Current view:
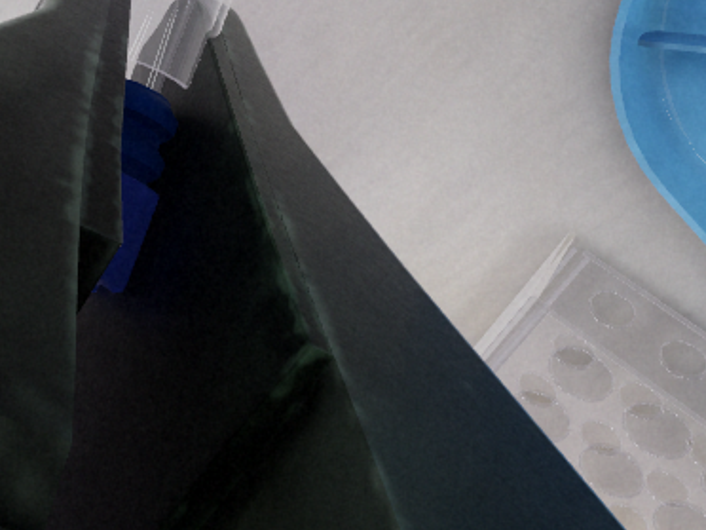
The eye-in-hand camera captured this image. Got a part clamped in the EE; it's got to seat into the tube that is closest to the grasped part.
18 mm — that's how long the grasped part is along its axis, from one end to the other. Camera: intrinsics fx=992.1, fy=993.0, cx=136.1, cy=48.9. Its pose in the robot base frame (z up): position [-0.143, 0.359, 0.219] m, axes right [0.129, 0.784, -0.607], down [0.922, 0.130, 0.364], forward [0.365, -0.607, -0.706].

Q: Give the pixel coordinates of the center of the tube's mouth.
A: [137, 77]
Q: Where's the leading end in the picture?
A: [133, 94]
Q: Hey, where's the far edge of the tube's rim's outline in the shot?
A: [133, 88]
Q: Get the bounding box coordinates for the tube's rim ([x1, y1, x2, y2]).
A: [88, 53, 188, 98]
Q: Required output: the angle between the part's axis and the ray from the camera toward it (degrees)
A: 72°
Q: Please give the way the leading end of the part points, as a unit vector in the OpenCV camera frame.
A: [0.34, -0.87, 0.35]
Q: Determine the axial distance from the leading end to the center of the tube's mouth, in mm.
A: 2.2 mm
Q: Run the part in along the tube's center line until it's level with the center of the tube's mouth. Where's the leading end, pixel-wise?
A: [141, 74]
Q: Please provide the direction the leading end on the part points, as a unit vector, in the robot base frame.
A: [-0.63, -0.06, -0.78]
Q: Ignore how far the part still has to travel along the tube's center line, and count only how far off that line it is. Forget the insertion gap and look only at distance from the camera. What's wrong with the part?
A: Too close to the camera.
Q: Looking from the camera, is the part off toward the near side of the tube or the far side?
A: Near side
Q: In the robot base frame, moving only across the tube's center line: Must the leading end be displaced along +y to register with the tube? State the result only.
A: No
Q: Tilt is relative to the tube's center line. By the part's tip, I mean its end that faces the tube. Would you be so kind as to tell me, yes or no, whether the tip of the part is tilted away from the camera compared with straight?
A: Yes
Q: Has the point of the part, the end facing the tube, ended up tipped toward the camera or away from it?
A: Away from it
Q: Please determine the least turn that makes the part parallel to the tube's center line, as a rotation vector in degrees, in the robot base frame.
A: [3, 4, -2]
